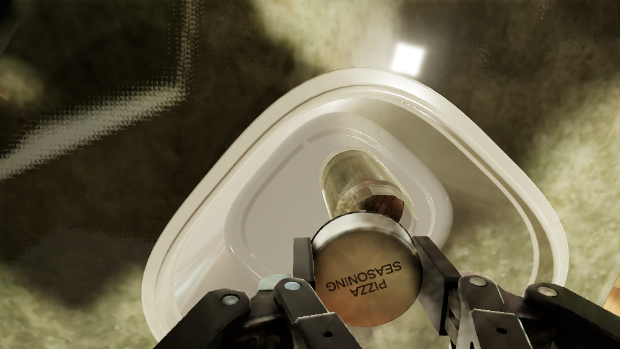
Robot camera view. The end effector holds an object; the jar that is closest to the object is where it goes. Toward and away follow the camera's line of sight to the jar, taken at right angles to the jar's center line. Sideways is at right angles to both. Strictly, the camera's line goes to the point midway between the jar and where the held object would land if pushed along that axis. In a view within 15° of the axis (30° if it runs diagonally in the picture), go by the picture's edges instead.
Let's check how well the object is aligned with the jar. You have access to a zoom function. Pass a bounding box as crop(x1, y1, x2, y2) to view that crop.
crop(220, 90, 450, 320)
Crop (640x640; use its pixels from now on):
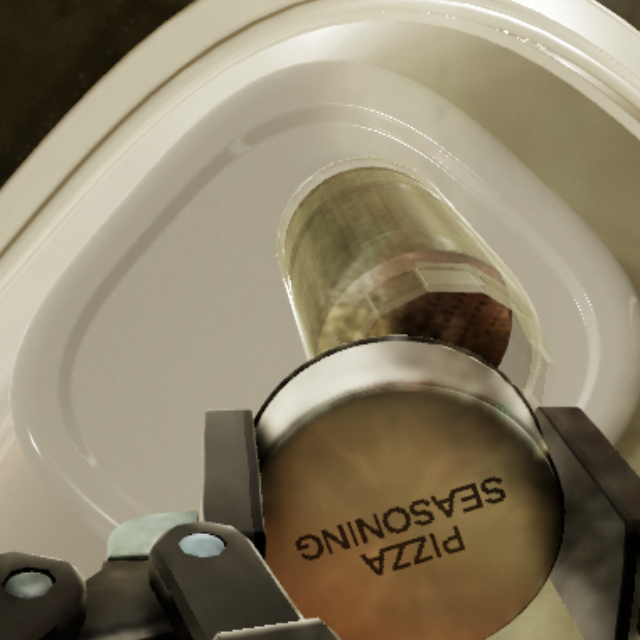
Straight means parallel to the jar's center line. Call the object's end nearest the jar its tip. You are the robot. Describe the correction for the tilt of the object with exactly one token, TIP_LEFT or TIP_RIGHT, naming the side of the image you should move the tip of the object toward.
TIP_LEFT
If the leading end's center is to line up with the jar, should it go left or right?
right
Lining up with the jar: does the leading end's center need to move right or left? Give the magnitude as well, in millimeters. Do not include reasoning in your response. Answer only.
13 mm right
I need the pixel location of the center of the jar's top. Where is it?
[445, 388]
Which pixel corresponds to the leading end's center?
[392, 473]
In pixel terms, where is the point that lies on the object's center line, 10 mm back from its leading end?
[400, 510]
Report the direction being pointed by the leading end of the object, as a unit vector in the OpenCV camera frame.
[0.01, -0.31, 0.95]
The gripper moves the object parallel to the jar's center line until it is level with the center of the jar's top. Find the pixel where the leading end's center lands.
[366, 406]
